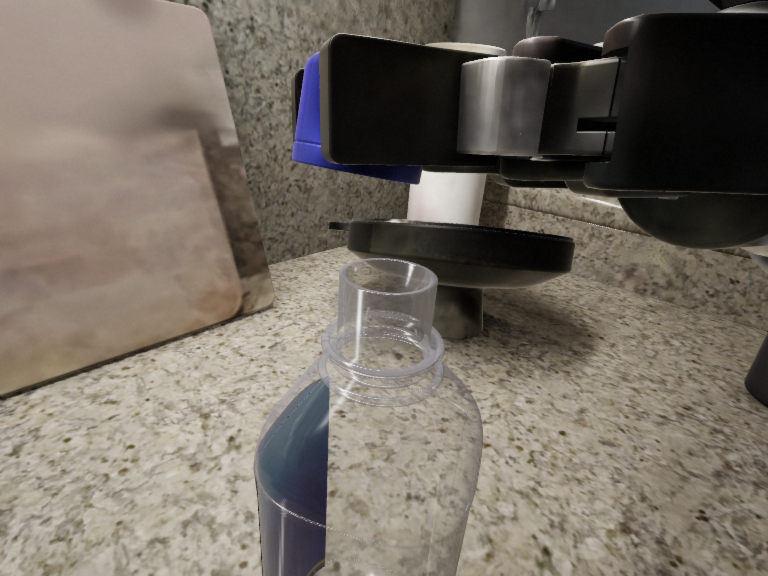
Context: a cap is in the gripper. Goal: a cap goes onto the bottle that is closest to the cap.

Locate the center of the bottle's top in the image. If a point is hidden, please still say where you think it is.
[388, 275]
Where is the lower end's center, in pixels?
[356, 172]
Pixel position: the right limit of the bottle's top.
[438, 278]
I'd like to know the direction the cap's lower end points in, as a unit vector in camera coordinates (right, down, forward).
[-0.18, 0.95, 0.26]
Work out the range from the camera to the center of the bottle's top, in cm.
11.0 cm
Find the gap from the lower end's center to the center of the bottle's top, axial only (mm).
24.3 mm
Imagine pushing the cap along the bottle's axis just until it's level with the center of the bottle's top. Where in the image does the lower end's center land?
[352, 267]
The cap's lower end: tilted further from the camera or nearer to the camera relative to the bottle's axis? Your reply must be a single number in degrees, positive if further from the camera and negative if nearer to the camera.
-8
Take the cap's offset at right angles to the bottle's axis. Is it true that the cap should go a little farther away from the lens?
No
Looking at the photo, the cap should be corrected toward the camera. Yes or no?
Yes
